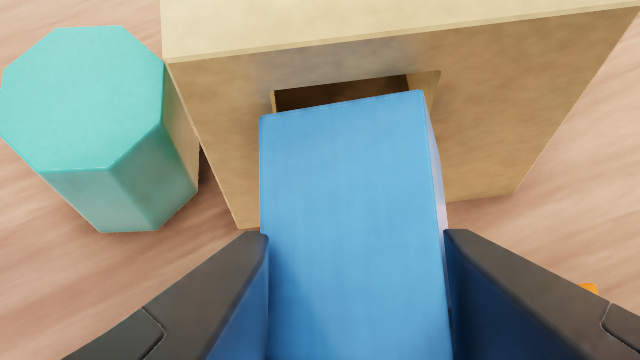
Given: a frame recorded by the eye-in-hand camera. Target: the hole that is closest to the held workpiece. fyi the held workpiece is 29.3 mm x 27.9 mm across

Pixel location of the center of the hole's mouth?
(353, 122)

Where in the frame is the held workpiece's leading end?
(355, 135)

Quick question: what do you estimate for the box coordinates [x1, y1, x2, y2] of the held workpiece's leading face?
[257, 86, 439, 173]

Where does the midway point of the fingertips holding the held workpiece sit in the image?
(343, 260)

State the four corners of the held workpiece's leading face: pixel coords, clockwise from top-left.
(257, 113), (422, 86), (439, 154), (305, 173)

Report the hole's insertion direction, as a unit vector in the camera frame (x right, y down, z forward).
[-0.13, -0.92, 0.38]

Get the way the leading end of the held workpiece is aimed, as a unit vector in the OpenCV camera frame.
[-0.04, -0.93, 0.36]

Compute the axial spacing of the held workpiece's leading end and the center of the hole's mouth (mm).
3

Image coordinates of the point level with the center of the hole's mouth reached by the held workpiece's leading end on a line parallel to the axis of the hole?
(353, 123)

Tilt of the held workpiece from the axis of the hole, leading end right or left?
Right

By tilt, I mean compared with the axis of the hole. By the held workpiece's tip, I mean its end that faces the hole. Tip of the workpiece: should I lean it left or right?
Left.

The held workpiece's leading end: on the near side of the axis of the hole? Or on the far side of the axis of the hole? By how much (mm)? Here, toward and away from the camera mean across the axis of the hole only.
1 mm to the far side

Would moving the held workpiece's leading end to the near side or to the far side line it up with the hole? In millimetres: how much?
1 mm to the near side

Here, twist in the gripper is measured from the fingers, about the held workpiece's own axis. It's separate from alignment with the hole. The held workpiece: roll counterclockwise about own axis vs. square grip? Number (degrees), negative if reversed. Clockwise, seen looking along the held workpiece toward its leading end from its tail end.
16

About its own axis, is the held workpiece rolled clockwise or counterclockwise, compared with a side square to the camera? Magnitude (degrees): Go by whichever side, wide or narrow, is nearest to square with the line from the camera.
10 degrees counterclockwise

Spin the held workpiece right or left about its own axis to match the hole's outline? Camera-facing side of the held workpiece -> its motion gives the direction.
Right

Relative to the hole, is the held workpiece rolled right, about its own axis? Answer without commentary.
No
